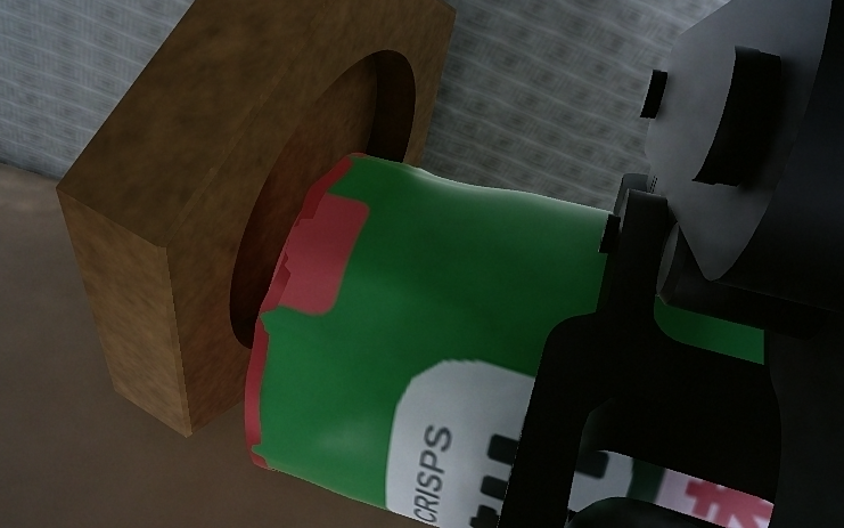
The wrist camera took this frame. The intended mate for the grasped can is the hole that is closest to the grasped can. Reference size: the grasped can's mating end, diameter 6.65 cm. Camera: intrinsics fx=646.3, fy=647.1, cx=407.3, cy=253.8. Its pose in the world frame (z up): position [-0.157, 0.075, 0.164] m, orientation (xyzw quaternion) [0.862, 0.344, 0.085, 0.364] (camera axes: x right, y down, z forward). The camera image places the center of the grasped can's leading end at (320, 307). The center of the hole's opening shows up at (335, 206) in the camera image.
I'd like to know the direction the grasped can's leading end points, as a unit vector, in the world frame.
[-0.76, -0.61, -0.22]
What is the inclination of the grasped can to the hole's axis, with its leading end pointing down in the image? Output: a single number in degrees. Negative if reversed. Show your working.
Leading end at (320, 307)
30 mm back along its center line: (458, 347)
If it were straight, that would be at (446, 378)
The difference has a component of 33.2 px up in the image
At about 5.03 px/mm, that's 33.2 / 5.03 = 6.6 mm
Its back end leans asin(6.6 / 30) = 13° that way, so its leading end points down in the image
Answer: 13
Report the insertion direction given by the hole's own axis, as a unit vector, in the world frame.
[-0.80, -0.46, -0.38]
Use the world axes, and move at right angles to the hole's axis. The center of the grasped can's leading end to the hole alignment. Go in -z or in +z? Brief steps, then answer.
Move down in the image ≈ -20.1 mm, along [0.08, -0.71, 0.69]
Move away from the camera ≈ -0.6 mm, along [0.59, -0.53, -0.61]
z: -20.1 × 0.69 + -0.6 × -0.61 = -13.5 mm
Answer: -z
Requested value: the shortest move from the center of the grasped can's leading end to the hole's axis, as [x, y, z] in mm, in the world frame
[-2.0, 14.7, -13.6]
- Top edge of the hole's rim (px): (411, 68)
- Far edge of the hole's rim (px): (370, 236)
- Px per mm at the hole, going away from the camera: 1.7
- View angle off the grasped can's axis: 72°
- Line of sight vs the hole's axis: 70°
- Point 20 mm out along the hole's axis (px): (416, 249)
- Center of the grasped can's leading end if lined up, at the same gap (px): (366, 223)
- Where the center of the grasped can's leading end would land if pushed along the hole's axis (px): (289, 290)
